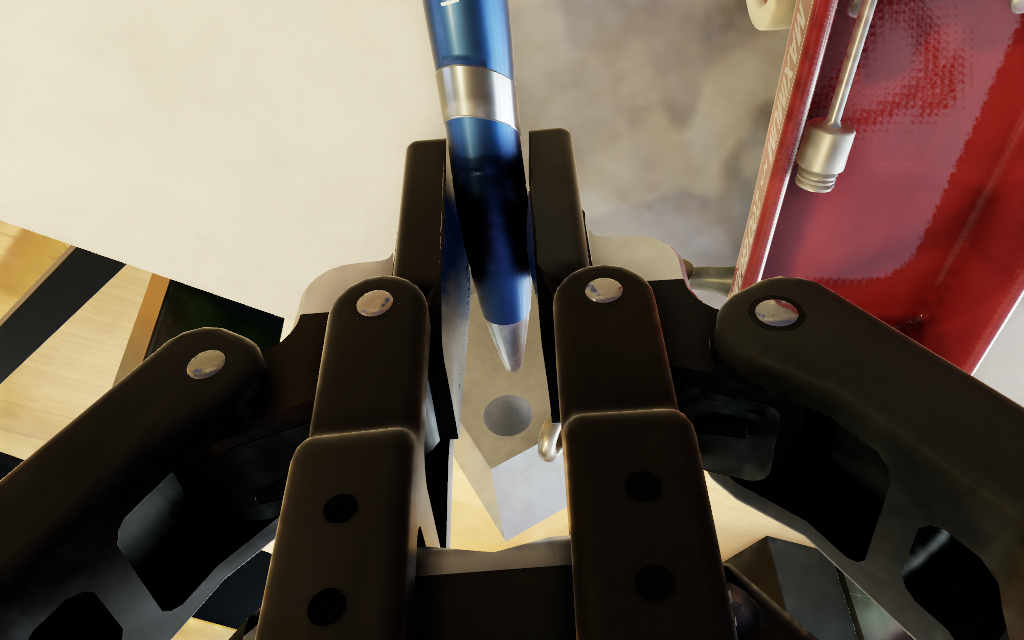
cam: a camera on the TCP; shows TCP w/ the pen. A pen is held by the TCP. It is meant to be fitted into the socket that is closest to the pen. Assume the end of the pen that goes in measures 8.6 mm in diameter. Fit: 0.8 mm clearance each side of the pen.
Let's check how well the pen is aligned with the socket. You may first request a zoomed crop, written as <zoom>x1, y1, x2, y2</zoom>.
<zoom>430, 210, 740, 520</zoom>
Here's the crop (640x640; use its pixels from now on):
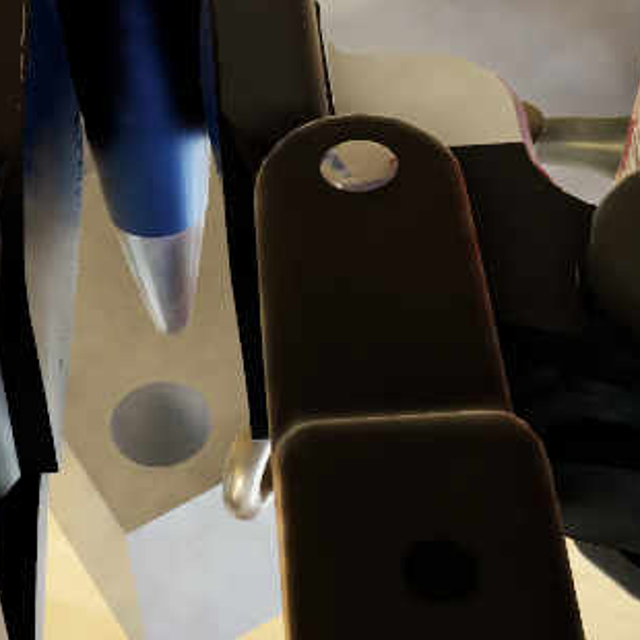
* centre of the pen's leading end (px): [173, 325]
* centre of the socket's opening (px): [161, 423]
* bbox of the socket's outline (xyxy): [110, 381, 212, 467]
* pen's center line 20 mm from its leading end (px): [151, 159]
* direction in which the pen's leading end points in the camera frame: [0.09, 0.72, 0.69]
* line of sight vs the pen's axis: 43.2°
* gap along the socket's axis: 20.1 mm
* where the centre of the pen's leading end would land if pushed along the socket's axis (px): [190, 449]

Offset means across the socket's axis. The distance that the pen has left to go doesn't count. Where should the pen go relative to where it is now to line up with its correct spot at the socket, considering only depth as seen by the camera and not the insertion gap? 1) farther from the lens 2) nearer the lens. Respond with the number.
1

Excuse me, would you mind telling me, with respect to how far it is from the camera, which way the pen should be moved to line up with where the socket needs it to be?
Farther from the camera

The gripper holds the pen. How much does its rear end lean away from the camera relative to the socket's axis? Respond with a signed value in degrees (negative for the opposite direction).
5.6

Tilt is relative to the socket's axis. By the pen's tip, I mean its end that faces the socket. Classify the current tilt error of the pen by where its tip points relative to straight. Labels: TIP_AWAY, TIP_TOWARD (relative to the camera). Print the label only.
TIP_TOWARD
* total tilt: 5.7°
